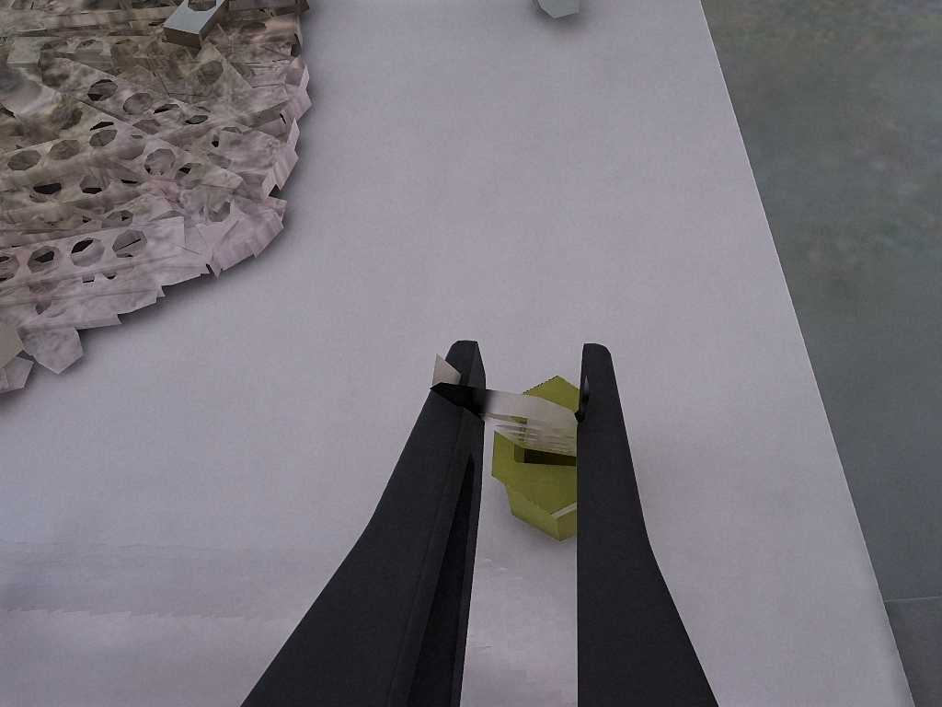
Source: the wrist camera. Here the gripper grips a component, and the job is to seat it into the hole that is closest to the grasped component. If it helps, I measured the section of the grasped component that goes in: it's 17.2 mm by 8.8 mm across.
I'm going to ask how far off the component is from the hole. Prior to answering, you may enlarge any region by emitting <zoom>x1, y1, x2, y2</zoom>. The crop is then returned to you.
<zoom>480, 330, 670, 520</zoom>
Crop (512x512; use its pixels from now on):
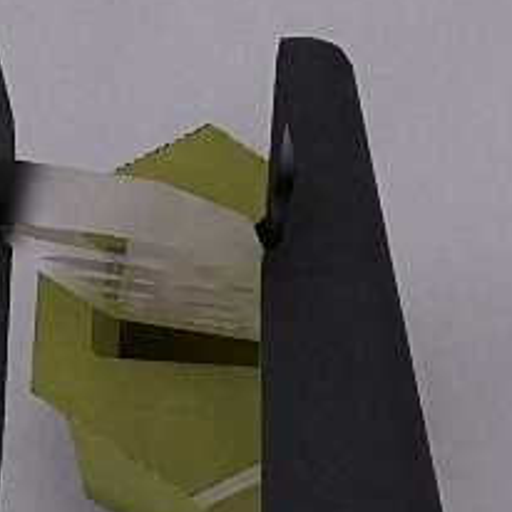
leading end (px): [218, 285]
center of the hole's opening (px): [198, 307]
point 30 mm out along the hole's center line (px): [178, 266]
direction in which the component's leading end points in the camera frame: [0.14, 0.18, 0.97]
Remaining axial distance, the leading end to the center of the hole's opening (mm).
Hard to tell when looking along the axis: about 0 to 17 mm. A look from the side would help.
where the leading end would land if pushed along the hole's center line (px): [222, 296]
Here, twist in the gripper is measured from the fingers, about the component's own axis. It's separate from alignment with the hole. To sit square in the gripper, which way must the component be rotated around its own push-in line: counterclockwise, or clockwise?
It must be rotated counterclockwise, by 6 degrees.
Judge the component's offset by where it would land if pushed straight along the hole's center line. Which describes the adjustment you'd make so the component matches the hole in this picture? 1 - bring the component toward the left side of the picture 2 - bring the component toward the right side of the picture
1
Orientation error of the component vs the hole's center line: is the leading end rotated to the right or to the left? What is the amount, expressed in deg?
right, 1°
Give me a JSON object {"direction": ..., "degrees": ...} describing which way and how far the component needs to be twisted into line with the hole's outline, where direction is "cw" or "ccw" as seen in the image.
{"direction": "ccw", "degrees": 6}
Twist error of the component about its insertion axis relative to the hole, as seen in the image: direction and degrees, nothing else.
clockwise 6°
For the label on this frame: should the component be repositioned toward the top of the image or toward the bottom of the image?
Bottom
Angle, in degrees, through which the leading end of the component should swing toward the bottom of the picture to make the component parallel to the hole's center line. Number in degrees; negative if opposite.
1
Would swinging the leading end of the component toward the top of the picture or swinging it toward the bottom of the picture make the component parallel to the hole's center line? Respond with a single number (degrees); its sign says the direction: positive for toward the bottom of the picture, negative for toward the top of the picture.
1
